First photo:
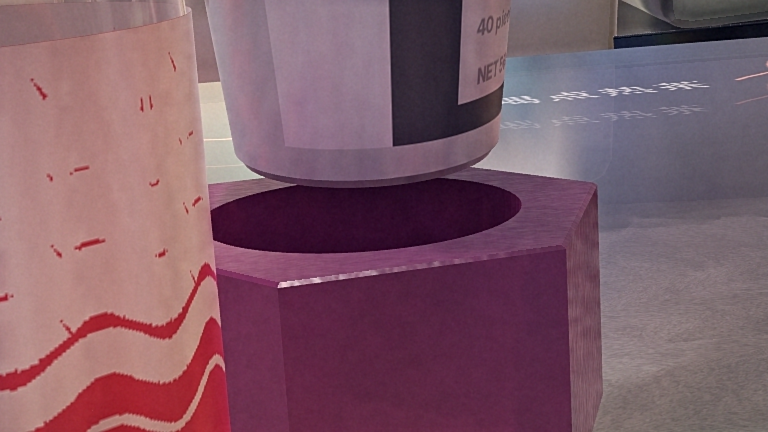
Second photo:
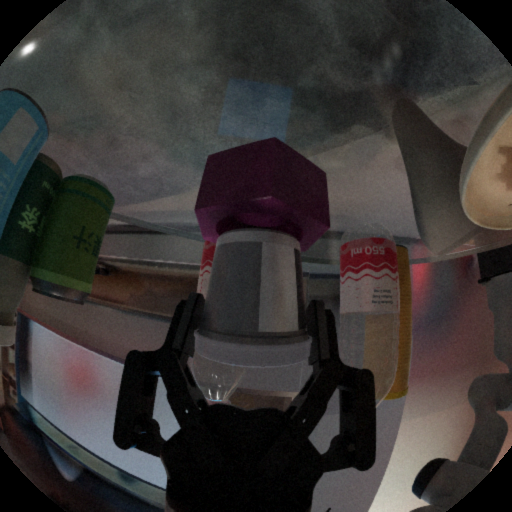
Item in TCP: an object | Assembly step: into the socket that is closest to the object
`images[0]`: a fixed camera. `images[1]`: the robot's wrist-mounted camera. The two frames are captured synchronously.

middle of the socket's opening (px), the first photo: (360,210)
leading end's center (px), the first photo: (367,149)
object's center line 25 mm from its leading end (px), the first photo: (360,23)
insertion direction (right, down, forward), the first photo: [0.06, 0.97, 0.23]
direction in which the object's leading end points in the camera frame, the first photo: [0.05, 0.94, 0.32]
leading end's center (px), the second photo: (258,241)
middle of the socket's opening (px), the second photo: (259,234)
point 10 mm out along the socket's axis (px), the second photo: (258,247)
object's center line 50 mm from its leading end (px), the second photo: (254,321)
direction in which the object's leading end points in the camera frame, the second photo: [0.06, -0.98, 0.21]
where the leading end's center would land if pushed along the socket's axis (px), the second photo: (259,227)
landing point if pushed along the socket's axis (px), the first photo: (370,197)

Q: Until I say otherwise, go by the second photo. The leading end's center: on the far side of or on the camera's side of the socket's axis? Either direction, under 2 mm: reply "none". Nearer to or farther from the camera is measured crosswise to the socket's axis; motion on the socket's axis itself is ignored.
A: camera's side

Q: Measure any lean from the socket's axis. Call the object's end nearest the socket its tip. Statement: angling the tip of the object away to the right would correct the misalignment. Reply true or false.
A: true

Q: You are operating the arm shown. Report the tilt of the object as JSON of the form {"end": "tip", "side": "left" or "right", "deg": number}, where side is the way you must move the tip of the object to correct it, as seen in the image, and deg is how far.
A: {"end": "tip", "side": "right", "deg": 2}

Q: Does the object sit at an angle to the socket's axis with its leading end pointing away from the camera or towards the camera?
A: towards

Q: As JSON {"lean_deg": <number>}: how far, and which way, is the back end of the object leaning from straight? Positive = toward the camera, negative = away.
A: {"lean_deg": -5}
